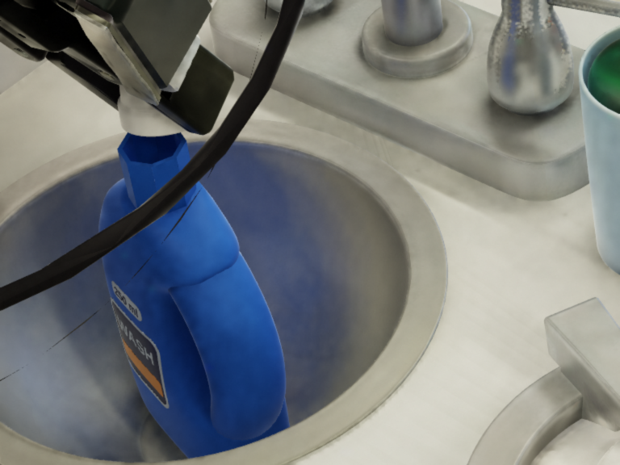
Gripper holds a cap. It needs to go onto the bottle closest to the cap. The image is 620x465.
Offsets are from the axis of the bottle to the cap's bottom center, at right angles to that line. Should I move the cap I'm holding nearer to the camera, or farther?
I should move it nearer.
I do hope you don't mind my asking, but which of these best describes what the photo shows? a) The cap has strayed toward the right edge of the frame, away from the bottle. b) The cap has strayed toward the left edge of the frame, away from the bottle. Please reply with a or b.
a
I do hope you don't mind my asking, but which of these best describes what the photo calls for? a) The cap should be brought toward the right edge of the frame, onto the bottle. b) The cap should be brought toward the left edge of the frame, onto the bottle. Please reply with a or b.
b
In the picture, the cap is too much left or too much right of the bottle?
Too much right
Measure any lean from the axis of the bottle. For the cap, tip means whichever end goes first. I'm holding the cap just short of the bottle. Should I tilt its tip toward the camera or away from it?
Away from the camera.
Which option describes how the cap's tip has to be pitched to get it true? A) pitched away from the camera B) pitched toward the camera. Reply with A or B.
A
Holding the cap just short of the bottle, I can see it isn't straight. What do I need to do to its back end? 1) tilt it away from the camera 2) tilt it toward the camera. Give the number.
2
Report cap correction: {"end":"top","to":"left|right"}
{"end":"top","to":"left"}
